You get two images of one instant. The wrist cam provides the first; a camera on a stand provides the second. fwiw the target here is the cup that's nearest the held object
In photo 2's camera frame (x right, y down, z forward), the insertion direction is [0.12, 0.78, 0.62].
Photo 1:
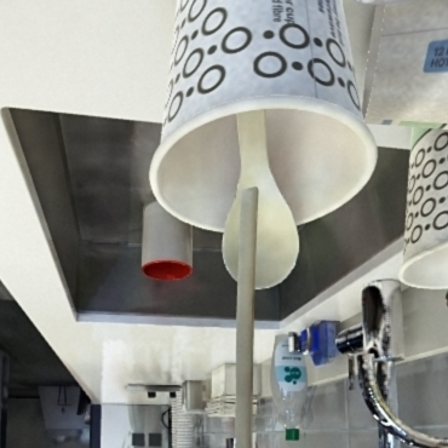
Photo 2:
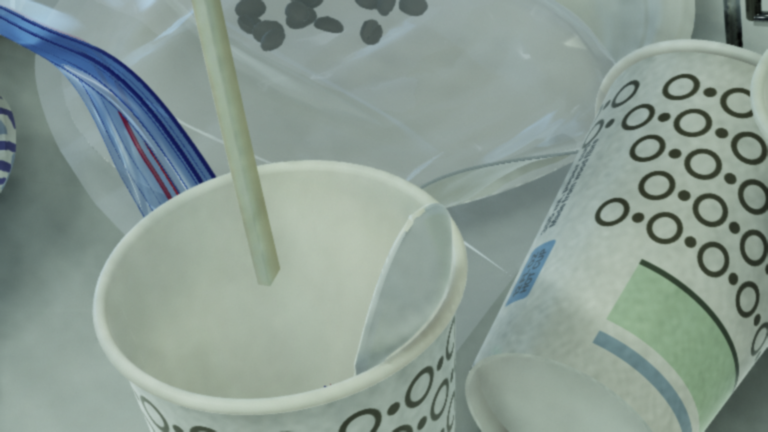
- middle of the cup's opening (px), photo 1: (258, 183)
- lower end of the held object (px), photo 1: (249, 190)
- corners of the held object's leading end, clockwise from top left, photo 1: (240, 189), (256, 186), (258, 190), (243, 193)
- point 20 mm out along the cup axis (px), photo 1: (258, 229)
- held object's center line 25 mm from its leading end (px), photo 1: (249, 248)
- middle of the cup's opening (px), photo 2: (277, 275)
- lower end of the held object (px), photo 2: (268, 276)
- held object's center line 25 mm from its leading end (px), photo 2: (251, 193)
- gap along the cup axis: 2.3 mm
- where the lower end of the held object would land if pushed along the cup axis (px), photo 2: (270, 283)
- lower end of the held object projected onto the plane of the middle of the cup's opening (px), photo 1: (249, 184)
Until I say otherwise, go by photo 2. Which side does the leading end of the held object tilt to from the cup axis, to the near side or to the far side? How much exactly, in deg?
1° to the far side
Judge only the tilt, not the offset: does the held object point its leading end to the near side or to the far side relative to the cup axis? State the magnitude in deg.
1° to the far side
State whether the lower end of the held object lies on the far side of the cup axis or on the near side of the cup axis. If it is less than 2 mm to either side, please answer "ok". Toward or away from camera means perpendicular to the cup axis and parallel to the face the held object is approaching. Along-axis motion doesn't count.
near side
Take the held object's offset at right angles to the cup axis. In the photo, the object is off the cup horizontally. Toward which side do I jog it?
The right side
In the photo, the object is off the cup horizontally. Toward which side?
The left side
